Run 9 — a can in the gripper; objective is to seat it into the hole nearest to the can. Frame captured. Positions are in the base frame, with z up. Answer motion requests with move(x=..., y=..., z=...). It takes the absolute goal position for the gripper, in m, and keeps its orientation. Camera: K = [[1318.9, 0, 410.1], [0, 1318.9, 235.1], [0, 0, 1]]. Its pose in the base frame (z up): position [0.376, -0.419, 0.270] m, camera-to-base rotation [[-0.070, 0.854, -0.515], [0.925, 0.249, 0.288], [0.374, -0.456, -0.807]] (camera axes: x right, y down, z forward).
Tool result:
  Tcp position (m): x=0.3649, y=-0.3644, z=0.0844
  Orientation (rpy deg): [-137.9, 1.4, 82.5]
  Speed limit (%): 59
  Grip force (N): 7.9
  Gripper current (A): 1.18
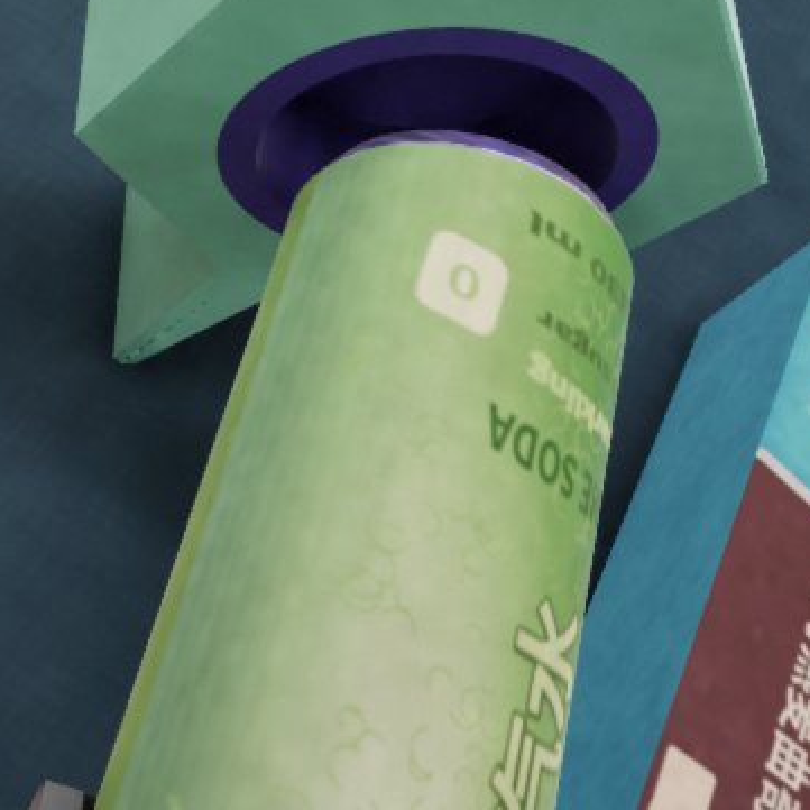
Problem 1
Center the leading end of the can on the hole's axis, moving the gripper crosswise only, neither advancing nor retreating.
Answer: move(x=0.3655, y=-0.3698, z=0.0856)
